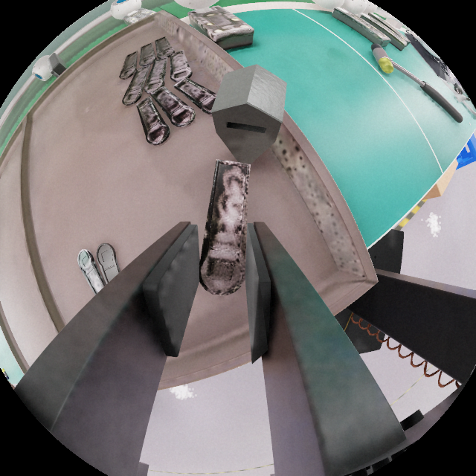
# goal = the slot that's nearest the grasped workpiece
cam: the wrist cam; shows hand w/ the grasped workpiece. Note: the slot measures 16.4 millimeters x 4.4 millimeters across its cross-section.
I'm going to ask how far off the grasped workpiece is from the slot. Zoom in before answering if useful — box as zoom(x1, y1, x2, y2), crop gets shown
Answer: zoom(130, 90, 340, 300)
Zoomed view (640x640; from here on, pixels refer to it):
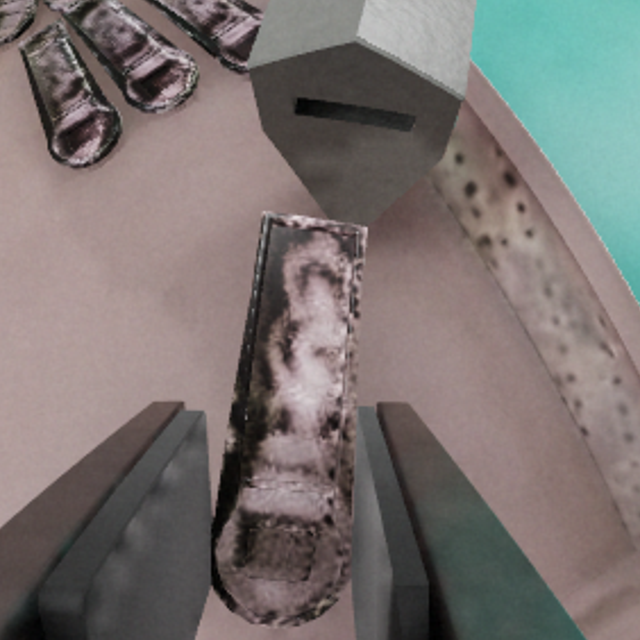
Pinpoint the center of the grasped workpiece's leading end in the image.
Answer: [314, 221]
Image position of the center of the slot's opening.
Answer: [352, 113]
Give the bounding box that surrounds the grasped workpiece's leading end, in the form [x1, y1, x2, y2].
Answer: [261, 209, 368, 233]
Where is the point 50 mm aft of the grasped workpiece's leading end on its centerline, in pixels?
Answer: [278, 584]
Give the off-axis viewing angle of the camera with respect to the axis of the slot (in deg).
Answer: 56°
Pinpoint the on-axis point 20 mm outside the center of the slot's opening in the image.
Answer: [324, 245]
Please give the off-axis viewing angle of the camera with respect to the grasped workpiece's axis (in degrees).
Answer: 68°
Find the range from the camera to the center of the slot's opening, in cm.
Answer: 8.0 cm
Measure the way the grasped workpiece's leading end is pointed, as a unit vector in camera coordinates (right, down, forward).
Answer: [0.10, -1.00, -0.01]
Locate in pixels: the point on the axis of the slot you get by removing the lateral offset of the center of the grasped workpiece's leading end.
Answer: [334, 199]
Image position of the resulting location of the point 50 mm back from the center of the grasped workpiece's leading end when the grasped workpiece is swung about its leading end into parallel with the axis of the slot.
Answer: [244, 580]
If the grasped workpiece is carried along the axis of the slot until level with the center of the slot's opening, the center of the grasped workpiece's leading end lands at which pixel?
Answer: [332, 140]
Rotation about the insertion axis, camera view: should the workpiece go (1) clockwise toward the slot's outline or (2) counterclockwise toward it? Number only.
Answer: 2
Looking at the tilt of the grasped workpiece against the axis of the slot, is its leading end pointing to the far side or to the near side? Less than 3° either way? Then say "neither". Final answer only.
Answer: neither
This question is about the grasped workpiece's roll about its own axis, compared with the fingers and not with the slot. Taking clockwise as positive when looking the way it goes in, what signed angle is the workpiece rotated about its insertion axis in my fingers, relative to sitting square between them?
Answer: 10°
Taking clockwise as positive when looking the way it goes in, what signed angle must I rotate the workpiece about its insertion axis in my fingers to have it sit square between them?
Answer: -10°
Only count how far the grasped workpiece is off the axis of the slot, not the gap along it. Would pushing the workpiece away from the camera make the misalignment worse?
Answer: Yes
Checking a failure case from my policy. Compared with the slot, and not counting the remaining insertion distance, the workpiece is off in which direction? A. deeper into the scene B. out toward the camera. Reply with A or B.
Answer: A
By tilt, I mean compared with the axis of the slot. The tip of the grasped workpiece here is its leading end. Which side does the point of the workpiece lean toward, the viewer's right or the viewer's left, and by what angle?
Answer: The viewer's left, 5°
